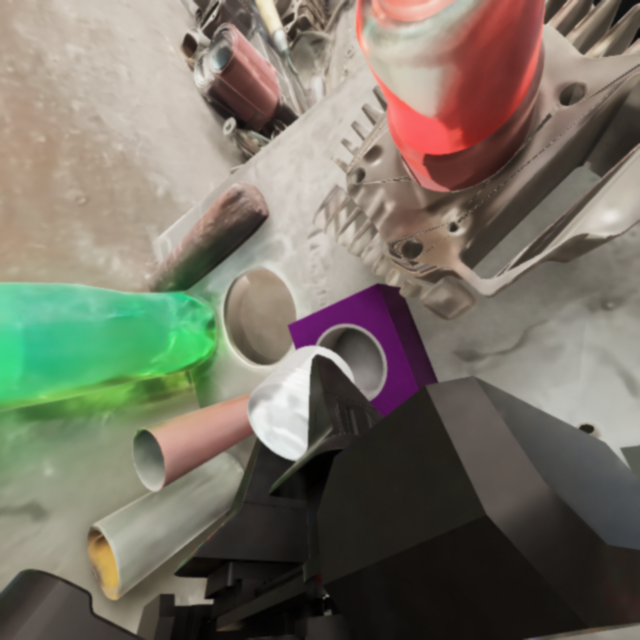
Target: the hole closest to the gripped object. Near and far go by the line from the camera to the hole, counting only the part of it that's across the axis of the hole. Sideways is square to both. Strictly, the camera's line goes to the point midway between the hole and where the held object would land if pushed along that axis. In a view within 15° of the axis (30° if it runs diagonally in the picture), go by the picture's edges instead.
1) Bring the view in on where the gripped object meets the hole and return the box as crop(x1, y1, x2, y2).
crop(240, 300, 450, 510)
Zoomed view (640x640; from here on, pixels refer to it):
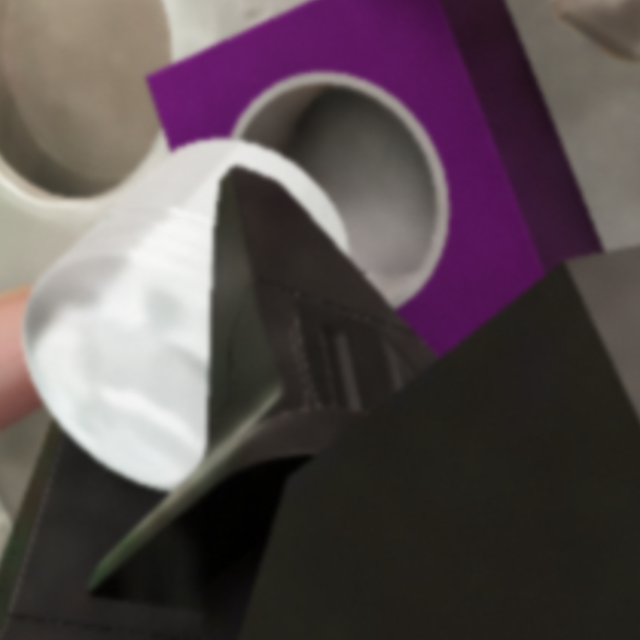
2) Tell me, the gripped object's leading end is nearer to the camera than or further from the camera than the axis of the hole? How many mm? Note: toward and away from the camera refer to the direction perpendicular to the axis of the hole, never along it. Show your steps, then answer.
Leading end at (240, 241), hole at (326, 196)
Gap along the axis ≈ 13.6 mm
Pushed straight in, it lands at (274, 226)
Its miss has a component of 60.2 px further from the camera
Scale that way ≈ 4.18 px/mm
Offset = 60.2 / 4.18 = 14.4 mm
=> further, 14.4 mm
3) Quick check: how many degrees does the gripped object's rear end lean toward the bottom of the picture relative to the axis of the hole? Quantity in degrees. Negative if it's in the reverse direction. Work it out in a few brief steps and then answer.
Leading end at (240, 241)
30 mm back along its center line: (175, 333)
If it were straight, that would be at (146, 283)
The difference has a component of 57.7 px toward the bottom of the picture
At about 6.14 px/mm, that's 57.7 / 6.14 = 9.4 mm
Its rear end leans asin(9.4 / 30) = 18° that way, so its leading end points toward the top of the picture
=> 18
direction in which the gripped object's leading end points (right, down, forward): [0.36, -0.33, 0.88]
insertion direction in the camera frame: [0.52, -0.05, 0.85]
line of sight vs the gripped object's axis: 38 degrees
